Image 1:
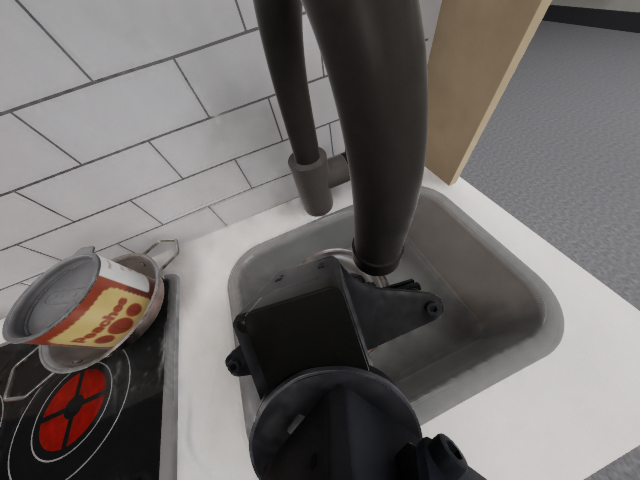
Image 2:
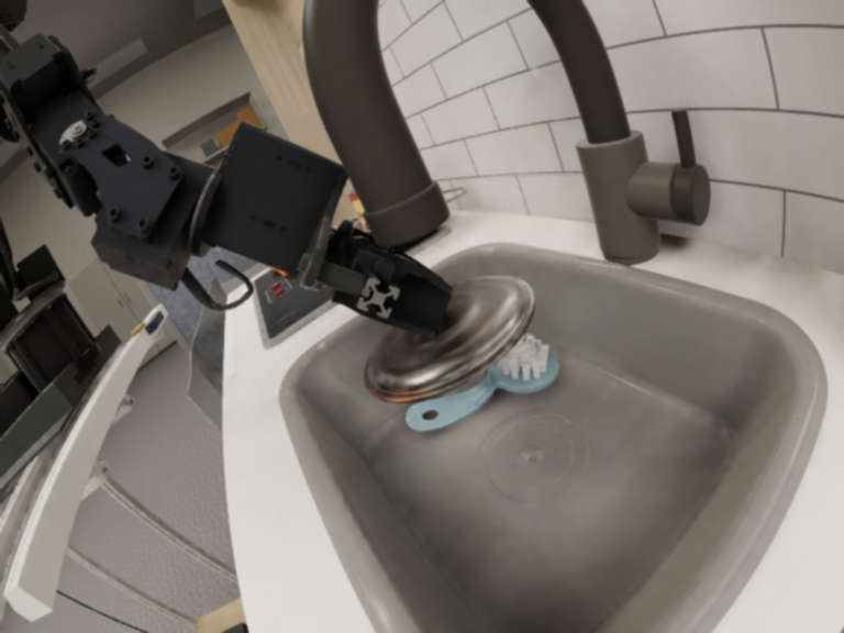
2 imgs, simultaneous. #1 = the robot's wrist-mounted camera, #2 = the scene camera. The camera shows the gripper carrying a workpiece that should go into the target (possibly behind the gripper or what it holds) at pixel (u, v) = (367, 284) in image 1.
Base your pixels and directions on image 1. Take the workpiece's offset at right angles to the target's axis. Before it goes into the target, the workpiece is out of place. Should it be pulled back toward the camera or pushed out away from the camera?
Pushed out

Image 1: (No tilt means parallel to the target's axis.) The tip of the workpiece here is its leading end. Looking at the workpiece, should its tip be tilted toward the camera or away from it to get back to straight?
toward

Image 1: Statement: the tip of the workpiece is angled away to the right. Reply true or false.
true

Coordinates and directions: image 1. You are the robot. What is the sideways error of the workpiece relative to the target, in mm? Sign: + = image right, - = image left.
-29 mm

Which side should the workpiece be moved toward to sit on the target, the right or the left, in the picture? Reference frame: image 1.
right
